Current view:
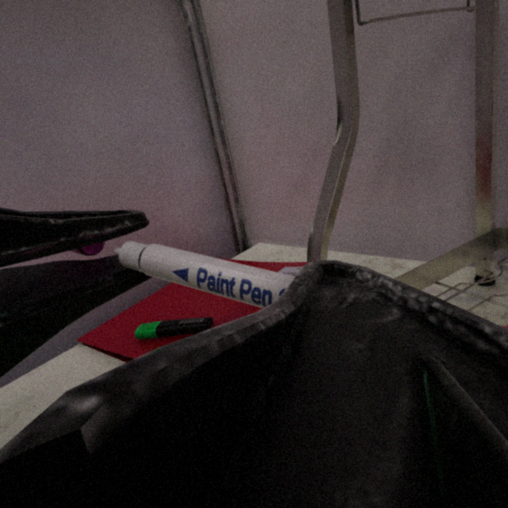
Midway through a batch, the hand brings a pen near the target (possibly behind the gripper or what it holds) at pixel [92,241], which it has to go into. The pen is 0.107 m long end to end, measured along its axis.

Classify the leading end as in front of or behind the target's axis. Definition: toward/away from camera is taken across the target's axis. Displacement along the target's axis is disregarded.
in front
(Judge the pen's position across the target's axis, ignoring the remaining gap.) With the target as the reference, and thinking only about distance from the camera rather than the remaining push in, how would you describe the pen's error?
Closer to the camera than the target
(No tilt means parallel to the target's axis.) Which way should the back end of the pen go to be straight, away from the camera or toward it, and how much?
Toward the camera, 13 degrees.
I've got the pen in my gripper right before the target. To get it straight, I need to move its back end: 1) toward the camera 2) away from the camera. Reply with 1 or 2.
1
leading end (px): (115, 250)
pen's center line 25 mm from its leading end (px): (181, 267)
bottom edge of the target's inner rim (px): (89, 253)
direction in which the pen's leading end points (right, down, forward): [-0.88, -0.19, 0.44]
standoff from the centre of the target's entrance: 29.7 mm
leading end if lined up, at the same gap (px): (138, 251)
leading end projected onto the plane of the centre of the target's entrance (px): (70, 240)
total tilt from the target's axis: 13°
